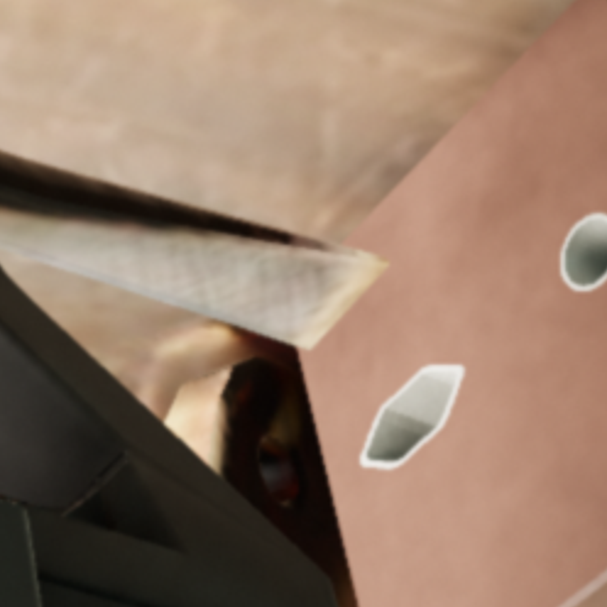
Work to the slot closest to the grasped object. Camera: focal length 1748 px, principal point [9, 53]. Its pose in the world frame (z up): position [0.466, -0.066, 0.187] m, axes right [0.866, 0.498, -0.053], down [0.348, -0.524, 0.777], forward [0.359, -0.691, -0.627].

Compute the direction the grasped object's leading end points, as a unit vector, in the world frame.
[0.99, -0.07, -0.12]

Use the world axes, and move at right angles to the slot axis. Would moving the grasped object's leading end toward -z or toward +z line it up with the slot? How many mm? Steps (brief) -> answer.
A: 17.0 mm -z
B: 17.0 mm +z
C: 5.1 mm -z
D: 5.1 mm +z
Move toward the bottom of the picture ≈ 10.5 mm, along [0.00, -0.59, 0.80]
Move away from the viewer ≈ 5.6 mm, along [0.00, -0.80, -0.59]
z: 10.5 × 0.8 + 5.6 × -0.59 = 5.1 mm
Final answer: D

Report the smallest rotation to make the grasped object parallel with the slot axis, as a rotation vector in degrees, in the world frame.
[0, -7, 4]

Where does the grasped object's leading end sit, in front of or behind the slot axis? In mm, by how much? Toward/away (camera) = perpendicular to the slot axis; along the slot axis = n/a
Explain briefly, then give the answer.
Leading end at [347, 304], slot at [410, 417]
Gap along the axis ≈ 18.3 mm
Pushed straight in, it lands at [463, 347]
Its miss has a component of 28.0 px toward the viewer
Scale that way ≈ 4.97 px/mm
Offset = 28.0 / 4.97 = 5.6 mm
Final answer: 5.6 mm in front

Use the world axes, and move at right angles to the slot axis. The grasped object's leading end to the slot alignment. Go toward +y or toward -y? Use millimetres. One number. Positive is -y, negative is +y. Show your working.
Move toward the bottom of the picture ≈ 10.5 mm, along [0.00, -0.59, 0.80]
Move away from the viewer ≈ 5.6 mm, along [0.00, -0.80, -0.59]
y: 10.5 × -0.59 + 5.6 × -0.8 = -10.7 mm
Final answer: 10.7

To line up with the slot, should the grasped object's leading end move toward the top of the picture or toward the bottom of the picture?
Down

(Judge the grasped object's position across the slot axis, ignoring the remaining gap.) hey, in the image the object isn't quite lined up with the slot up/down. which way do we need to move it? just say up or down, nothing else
down

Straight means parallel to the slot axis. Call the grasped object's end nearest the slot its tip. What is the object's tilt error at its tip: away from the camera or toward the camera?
The tip is off by 7° away from the camera.

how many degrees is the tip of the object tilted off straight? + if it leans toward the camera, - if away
-7°

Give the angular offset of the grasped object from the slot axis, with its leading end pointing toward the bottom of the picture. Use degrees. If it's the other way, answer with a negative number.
-3
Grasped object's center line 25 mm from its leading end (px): [188, 256]
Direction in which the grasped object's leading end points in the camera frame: [0.83, 0.29, 0.48]
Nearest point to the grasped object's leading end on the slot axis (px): [295, 376]
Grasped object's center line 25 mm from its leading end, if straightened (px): [177, 241]
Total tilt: 8°
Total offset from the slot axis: 11.9 mm
